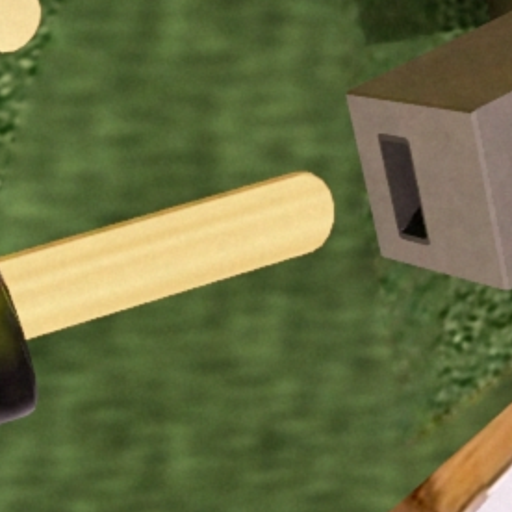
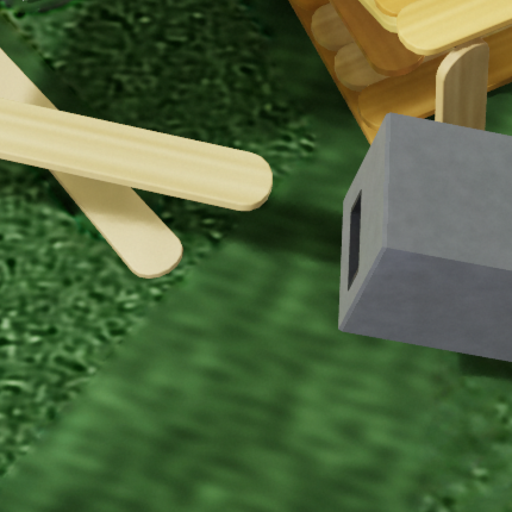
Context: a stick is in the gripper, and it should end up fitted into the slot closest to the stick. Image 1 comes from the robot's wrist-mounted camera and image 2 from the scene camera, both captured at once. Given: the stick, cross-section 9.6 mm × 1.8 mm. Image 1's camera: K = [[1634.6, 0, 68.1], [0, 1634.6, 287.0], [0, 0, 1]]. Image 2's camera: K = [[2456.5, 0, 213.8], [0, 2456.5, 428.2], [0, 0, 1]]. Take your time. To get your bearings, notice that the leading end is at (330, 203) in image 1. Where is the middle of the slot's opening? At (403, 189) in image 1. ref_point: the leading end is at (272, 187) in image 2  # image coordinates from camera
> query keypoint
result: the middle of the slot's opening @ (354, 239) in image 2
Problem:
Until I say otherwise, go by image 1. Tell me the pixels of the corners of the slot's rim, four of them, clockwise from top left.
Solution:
(379, 139), (407, 144), (427, 239), (400, 232)
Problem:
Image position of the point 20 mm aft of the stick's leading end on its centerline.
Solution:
(181, 248)
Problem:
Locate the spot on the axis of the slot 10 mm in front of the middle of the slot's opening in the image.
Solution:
(342, 221)
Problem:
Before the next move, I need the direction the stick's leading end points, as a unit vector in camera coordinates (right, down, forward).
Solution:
[0.90, -0.27, 0.33]
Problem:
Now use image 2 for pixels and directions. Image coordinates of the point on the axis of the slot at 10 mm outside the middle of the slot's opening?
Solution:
(287, 227)
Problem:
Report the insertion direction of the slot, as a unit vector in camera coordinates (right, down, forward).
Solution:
[0.97, 0.17, 0.17]
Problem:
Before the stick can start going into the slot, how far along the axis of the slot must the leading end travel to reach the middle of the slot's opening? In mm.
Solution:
13 mm
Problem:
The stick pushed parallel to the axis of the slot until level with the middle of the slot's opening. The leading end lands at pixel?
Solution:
(361, 204)
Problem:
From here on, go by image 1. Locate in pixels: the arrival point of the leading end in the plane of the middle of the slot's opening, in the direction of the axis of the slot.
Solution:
(413, 160)
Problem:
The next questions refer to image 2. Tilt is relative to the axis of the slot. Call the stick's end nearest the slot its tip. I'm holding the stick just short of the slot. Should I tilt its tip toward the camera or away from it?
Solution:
Away from the camera.
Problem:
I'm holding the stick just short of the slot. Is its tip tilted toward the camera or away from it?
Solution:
Toward the camera.
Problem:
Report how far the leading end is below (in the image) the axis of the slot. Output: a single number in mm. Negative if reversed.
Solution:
-5
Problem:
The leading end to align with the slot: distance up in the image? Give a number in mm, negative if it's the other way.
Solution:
-5
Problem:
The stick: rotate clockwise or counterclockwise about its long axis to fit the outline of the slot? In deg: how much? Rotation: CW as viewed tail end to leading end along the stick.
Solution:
1° clockwise
